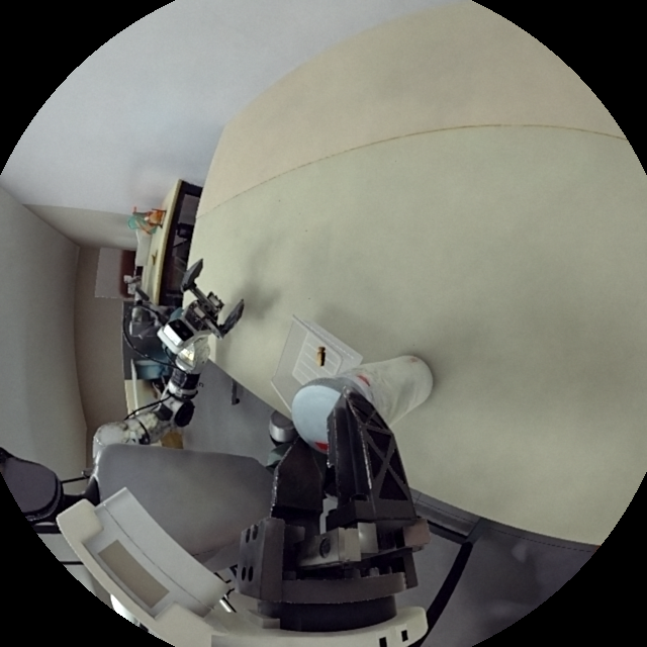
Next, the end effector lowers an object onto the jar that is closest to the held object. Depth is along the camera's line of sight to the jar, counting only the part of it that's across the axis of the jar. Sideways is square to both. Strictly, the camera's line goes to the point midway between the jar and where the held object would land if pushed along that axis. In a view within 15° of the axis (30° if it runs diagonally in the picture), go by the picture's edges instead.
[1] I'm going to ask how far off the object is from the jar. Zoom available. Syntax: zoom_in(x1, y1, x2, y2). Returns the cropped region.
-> zoom_in(260, 350, 400, 490)
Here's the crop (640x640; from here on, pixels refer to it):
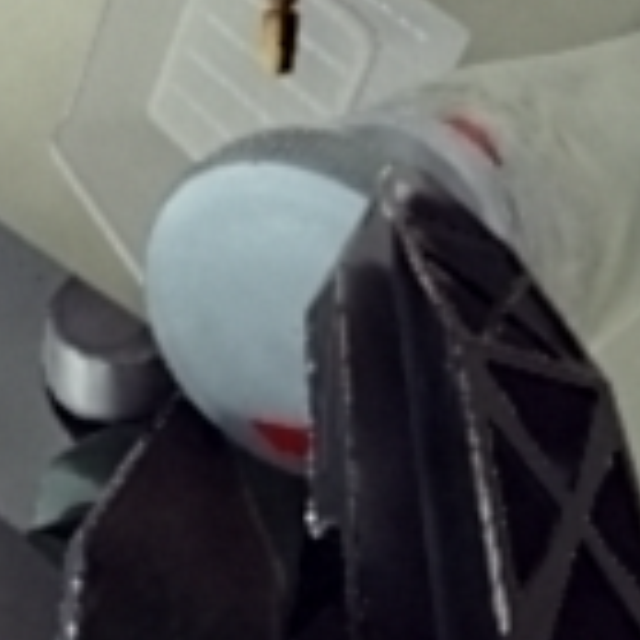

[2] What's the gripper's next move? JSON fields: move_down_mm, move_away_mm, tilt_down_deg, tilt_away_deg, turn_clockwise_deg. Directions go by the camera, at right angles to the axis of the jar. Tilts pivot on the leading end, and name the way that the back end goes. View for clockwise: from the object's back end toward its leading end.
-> {"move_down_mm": -1.1, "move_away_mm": -2.0, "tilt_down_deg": -15, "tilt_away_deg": 5, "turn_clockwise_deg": 0}
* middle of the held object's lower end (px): (330, 300)
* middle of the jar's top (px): (371, 275)
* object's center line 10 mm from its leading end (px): (292, 335)
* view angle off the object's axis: 41°
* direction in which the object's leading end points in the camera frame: [0.50, -0.15, 0.85]
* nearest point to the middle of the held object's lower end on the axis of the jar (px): (337, 288)
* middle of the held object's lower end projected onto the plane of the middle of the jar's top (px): (364, 286)
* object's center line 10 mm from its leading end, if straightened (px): (279, 319)
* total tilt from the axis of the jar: 15°
